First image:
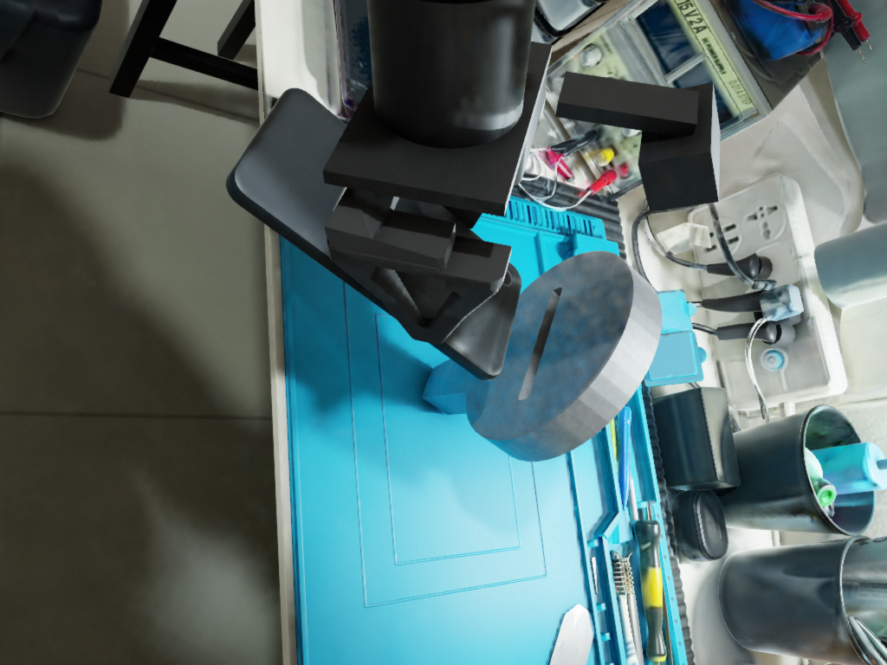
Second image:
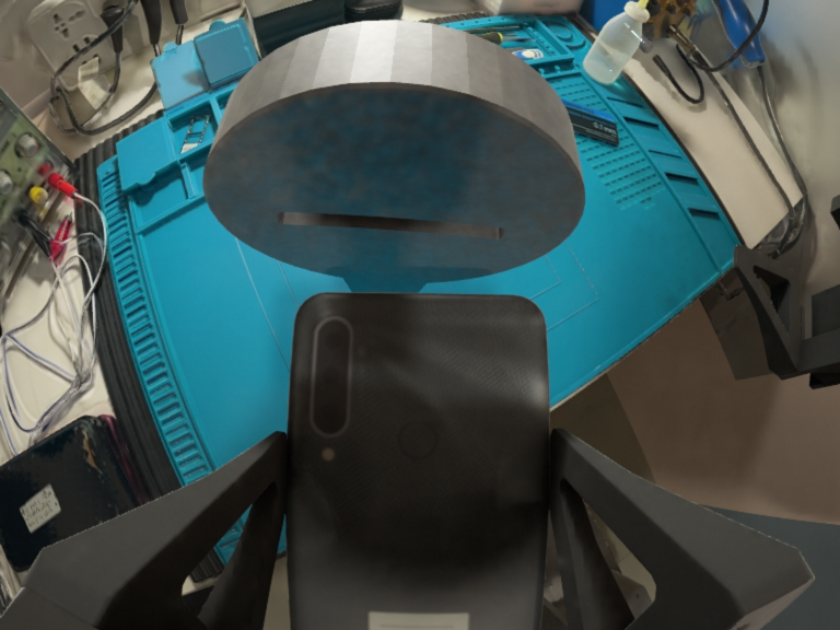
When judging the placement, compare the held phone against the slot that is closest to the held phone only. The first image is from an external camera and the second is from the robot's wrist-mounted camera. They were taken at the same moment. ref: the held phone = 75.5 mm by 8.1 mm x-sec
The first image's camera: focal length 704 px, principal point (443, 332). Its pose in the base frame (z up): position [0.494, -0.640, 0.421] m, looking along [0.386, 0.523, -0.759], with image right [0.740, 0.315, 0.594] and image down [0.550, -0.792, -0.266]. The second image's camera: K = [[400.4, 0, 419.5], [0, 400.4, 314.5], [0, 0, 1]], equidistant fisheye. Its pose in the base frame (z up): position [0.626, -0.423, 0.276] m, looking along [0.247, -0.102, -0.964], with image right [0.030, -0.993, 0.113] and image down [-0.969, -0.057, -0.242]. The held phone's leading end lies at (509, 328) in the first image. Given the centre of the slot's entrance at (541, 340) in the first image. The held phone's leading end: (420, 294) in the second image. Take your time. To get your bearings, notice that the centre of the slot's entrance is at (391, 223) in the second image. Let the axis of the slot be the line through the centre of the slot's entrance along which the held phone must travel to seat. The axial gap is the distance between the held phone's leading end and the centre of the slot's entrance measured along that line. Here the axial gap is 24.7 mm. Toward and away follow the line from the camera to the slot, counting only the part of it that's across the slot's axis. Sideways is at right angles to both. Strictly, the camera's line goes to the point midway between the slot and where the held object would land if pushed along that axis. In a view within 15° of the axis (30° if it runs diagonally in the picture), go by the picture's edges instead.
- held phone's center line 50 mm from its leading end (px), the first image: (439, 273)
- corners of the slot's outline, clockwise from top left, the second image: (274, 211), (508, 228), (500, 239), (280, 224)
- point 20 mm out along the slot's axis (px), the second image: (388, 281)
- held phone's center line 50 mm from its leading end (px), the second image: (417, 465)
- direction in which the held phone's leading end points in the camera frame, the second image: [0.02, -0.96, 0.26]
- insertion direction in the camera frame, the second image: [0.03, -0.97, 0.25]
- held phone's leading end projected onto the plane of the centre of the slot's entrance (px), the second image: (422, 221)
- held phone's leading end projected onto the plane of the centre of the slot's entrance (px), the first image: (541, 353)
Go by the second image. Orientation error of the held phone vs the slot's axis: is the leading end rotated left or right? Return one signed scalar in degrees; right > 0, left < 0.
-1
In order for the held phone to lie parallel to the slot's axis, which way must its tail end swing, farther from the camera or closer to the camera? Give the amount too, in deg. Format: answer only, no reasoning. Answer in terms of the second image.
farther, 1°
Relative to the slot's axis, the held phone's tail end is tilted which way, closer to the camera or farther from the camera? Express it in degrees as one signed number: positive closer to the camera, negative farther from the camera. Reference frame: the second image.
1
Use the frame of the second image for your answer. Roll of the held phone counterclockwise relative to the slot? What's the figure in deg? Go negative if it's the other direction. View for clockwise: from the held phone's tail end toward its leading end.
7
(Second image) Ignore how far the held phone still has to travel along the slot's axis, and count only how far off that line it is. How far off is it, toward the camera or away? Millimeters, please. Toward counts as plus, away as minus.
+2.8 mm
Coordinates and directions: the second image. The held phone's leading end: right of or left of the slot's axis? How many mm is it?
right, 10.0 mm
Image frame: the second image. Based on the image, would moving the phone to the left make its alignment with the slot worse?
No
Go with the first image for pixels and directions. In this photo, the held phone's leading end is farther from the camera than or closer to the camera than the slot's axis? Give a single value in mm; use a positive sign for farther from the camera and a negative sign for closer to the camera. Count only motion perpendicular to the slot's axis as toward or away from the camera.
-8.9
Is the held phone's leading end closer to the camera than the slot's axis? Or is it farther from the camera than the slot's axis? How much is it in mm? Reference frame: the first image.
closer, 8.9 mm
